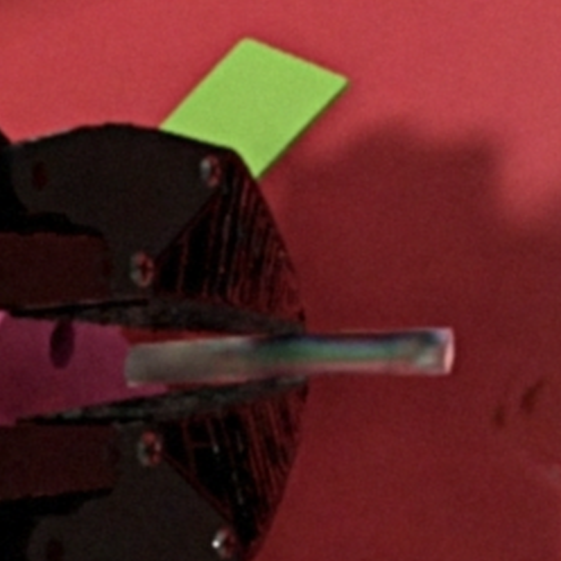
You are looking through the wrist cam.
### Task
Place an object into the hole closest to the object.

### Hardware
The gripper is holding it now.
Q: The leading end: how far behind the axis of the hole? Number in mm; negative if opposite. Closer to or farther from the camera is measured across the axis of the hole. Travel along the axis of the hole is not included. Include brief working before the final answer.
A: Leading end at [132, 365], hole at [62, 343]
Gap along the axis ≈ 23.1 mm
Pushed straight in, it lands at [57, 367]
Its miss has a component of 5.1 px toward the viewer
Scale that way ≈ 2.94 px/mm
Offset = 5.1 / 2.94 = 1.7 mm
Answer: -1.7

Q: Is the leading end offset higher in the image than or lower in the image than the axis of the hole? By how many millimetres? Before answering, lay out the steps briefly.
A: Leading end at [132, 365], hole at [62, 343]
Gap along the axis ≈ 23.1 mm
Pushed straight in, it lands at [57, 367]
Its miss has a component of 24.3 px toward the bottom of the picture
Scale that way ≈ 4.45 px/mm
Offset = 24.3 / 4.45 = 5.5 mm
Answer: 5.5 mm lower

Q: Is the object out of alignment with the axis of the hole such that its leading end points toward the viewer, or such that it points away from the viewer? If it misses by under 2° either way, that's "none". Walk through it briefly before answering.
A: If it were straight, the object would be seen about 50° from end-on
It's seen about 55° from end-on
Its back end leans 55 - 50 = 5° away from the viewer, so its leading end points toward the viewer
Answer: toward

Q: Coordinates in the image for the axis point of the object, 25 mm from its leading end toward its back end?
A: [229, 360]

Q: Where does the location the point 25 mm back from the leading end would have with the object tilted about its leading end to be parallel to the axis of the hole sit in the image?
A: [224, 362]

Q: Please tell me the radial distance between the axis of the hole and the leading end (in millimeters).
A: 5.7
